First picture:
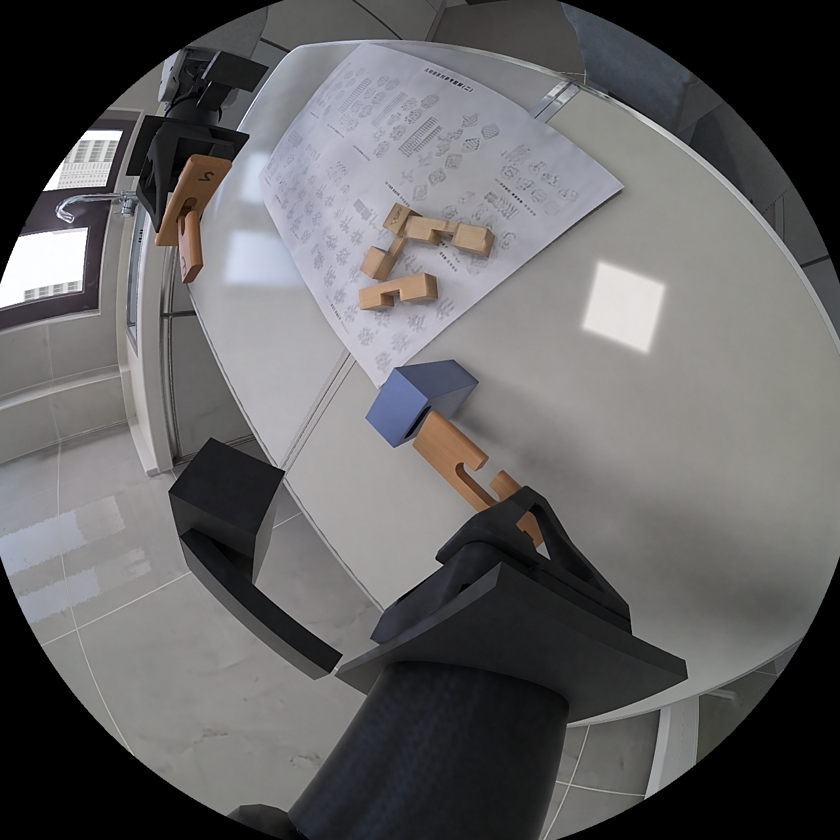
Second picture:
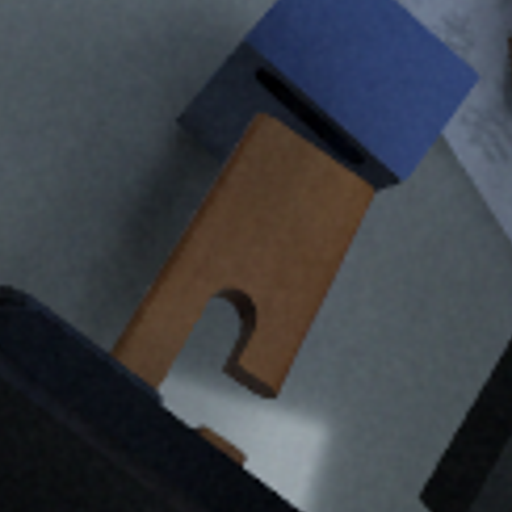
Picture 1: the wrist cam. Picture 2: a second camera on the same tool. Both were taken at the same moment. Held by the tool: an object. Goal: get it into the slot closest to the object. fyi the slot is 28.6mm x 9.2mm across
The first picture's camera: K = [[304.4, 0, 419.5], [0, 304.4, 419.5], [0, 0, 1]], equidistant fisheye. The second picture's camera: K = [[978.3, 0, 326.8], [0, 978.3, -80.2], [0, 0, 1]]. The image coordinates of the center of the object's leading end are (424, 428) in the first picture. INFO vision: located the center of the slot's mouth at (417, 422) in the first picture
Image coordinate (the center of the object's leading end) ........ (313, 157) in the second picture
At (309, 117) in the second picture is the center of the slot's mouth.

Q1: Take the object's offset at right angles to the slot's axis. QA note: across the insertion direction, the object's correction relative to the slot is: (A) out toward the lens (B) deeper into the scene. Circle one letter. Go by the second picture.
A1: B

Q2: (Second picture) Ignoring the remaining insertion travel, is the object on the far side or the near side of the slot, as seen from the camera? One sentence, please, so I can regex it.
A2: It is on the near side.

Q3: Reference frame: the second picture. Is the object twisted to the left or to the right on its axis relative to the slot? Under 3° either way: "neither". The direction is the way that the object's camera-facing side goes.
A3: neither

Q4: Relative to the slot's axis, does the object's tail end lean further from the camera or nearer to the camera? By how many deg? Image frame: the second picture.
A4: 9° nearer

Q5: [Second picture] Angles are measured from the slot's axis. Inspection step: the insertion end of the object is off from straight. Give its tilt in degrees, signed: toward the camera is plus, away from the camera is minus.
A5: -9°

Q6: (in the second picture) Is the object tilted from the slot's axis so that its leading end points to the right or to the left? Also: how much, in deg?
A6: 8° left

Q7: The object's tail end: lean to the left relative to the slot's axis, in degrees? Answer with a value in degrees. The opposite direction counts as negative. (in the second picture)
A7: -8
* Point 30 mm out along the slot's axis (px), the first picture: (451, 456)
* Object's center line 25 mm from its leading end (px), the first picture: (454, 456)
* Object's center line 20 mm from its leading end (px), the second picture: (264, 245)
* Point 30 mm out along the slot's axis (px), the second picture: (213, 235)
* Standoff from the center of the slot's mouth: 0.008 m
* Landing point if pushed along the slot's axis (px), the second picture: (336, 127)
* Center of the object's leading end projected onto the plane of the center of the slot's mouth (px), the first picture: (415, 419)
